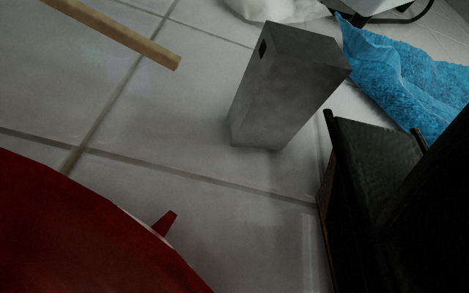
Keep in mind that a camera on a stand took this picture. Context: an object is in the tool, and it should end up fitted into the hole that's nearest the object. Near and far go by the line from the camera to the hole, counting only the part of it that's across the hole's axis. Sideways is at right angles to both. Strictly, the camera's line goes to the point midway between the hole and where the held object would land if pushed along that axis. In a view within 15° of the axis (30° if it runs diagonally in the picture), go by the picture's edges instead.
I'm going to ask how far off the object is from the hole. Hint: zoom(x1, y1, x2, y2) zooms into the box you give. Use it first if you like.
zoom(100, 0, 350, 250)
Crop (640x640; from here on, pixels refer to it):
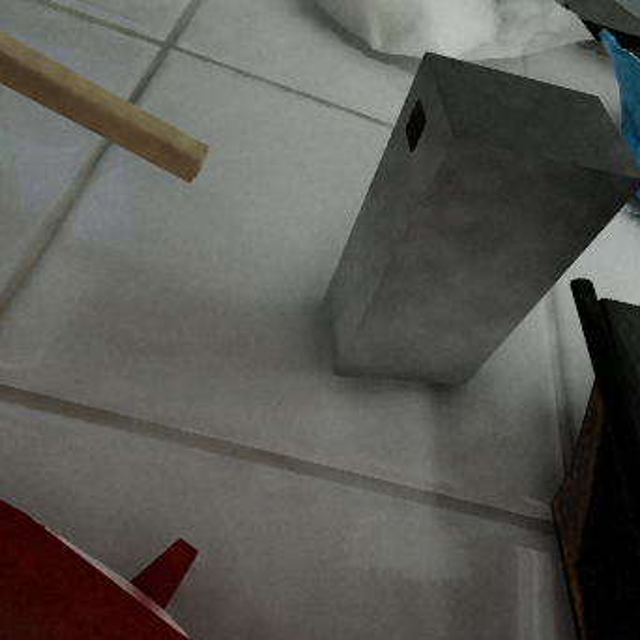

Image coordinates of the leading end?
x=200, y=165

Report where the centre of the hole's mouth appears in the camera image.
x=415, y=125

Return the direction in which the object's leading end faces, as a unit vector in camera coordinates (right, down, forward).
[0.87, 0.41, 0.28]

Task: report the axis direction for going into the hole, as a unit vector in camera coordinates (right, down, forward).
[0.95, 0.06, 0.31]

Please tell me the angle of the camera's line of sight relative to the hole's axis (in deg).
69

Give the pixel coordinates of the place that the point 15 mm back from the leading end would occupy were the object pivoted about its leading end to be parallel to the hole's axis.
x=65, y=142

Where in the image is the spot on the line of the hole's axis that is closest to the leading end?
x=205, y=79

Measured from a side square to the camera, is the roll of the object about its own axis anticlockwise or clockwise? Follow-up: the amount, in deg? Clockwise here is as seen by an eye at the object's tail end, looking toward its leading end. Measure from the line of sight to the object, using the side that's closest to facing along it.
29° clockwise

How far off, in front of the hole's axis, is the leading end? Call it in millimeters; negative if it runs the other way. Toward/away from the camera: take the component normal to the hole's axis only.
5.4

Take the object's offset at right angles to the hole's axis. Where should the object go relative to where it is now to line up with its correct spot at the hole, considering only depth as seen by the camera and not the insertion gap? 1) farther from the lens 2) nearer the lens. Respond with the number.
1

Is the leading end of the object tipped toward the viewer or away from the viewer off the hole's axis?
toward

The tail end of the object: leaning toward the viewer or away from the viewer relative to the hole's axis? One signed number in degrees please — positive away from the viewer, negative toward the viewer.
8

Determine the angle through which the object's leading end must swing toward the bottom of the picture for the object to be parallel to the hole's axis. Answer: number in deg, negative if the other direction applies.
-18

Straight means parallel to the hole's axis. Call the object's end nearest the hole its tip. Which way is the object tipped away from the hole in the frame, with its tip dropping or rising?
dropping
